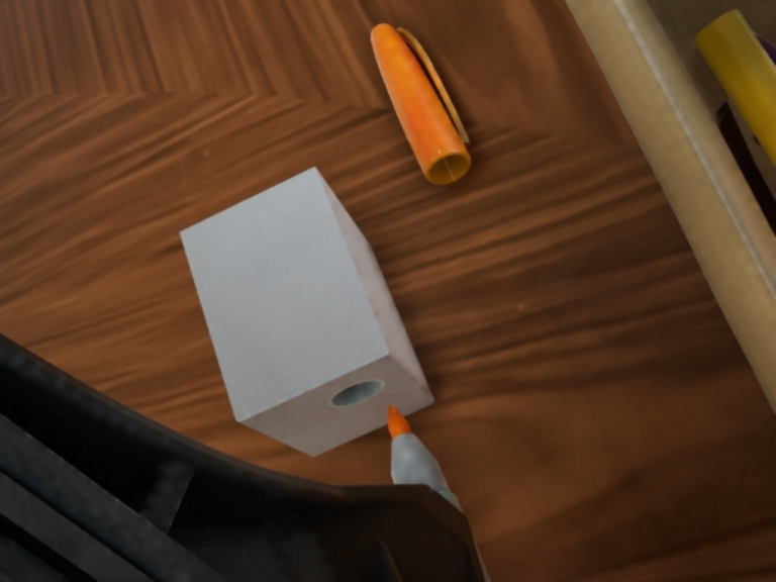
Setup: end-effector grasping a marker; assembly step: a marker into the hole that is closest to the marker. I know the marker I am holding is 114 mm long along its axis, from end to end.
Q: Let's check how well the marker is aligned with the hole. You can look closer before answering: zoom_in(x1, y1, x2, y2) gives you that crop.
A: zoom_in(290, 320, 480, 510)
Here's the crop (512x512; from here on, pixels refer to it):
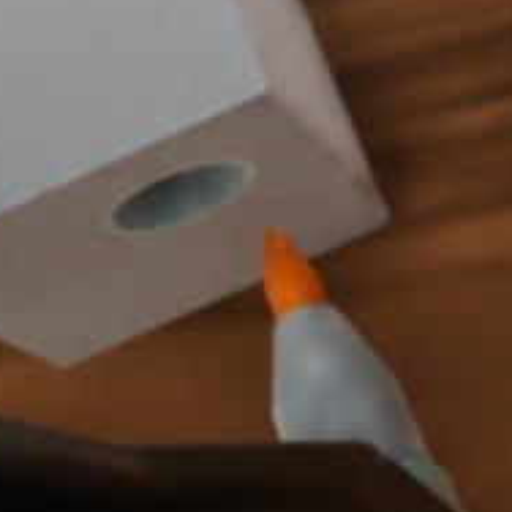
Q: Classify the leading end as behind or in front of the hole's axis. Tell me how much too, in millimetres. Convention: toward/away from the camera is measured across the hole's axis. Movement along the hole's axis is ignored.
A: behind, 0.8 mm
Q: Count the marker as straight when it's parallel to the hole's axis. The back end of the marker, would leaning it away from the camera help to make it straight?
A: Yes
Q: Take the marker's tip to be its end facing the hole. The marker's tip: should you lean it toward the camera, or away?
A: toward
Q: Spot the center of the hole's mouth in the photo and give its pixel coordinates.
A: (179, 197)
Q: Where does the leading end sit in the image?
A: (270, 227)
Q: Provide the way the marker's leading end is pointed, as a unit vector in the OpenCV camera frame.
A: [-0.30, -0.72, 0.62]
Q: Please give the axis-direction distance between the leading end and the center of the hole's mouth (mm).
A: 4.9 mm
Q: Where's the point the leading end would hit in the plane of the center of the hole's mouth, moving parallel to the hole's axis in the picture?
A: (249, 174)
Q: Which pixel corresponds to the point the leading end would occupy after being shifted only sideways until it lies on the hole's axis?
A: (200, 251)
